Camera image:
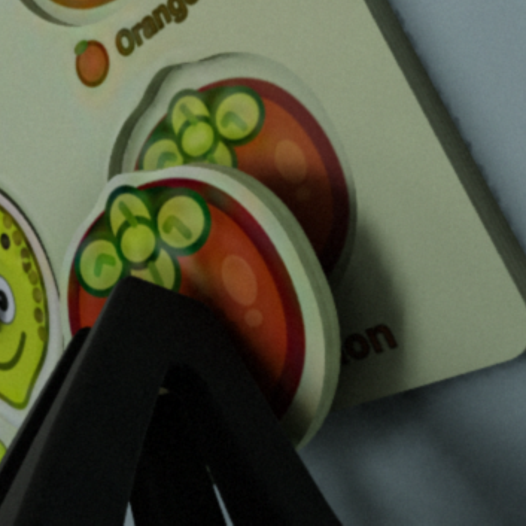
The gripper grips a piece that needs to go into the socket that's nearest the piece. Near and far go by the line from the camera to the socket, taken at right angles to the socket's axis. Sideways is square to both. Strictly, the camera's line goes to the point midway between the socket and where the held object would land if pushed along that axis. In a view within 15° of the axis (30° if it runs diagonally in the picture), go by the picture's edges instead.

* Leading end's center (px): [188, 317]
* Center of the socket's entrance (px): [218, 201]
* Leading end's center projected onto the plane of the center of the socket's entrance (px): [252, 295]
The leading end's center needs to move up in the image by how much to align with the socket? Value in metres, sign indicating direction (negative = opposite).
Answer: 0.016
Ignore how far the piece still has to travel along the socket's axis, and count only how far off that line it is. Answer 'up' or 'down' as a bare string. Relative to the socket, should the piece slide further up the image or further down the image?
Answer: up
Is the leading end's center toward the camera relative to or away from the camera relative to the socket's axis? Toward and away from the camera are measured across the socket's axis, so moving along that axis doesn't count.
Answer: Toward
